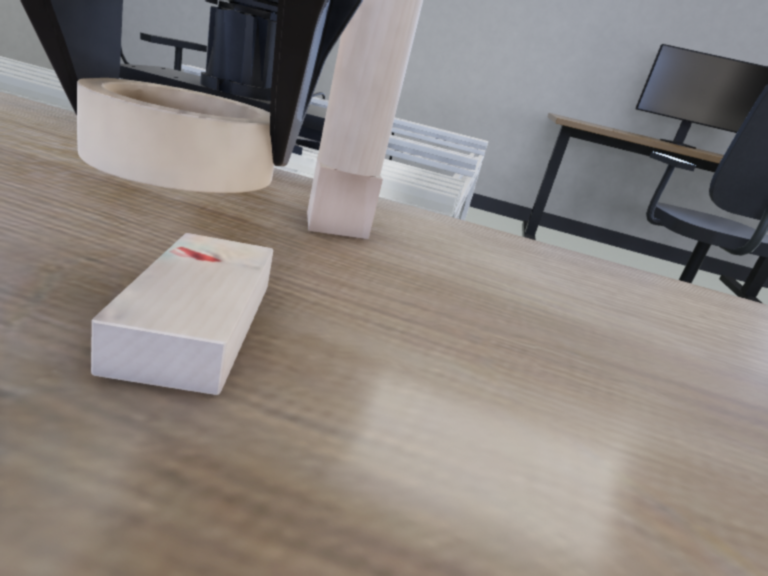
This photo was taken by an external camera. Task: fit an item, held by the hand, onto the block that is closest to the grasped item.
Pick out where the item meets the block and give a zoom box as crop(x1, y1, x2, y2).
crop(0, 0, 410, 410)
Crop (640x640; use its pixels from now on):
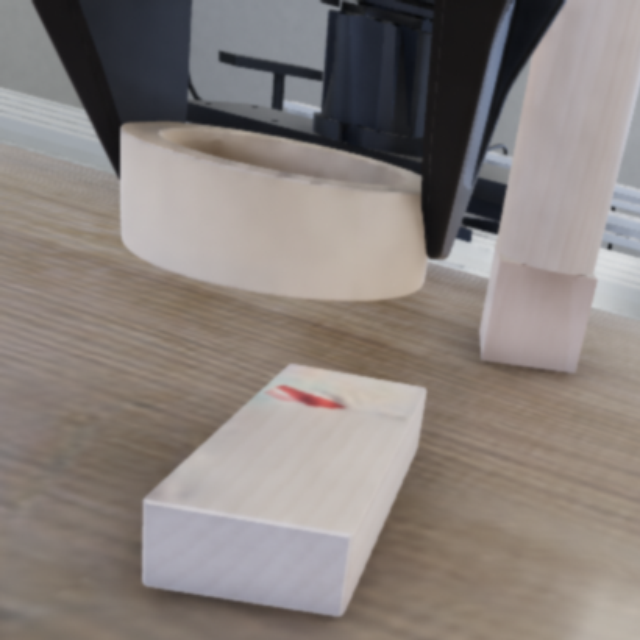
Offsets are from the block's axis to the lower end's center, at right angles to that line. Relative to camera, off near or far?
Near
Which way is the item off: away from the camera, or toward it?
toward
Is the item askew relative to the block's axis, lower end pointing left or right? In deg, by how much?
Left, 1°
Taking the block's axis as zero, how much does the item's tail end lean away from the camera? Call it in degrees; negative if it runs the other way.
+1
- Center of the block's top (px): x=314, y=430
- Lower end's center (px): x=283, y=258
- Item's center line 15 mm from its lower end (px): x=290, y=155
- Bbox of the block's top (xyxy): [138, 360, 429, 535]
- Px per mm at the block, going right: 6.1
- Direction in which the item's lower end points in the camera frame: [-0.23, 0.89, 0.39]
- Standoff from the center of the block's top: 30.7 mm
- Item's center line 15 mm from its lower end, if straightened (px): x=288, y=155
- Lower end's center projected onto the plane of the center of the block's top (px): x=274, y=440
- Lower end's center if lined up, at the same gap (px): x=327, y=257
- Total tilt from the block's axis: 1°
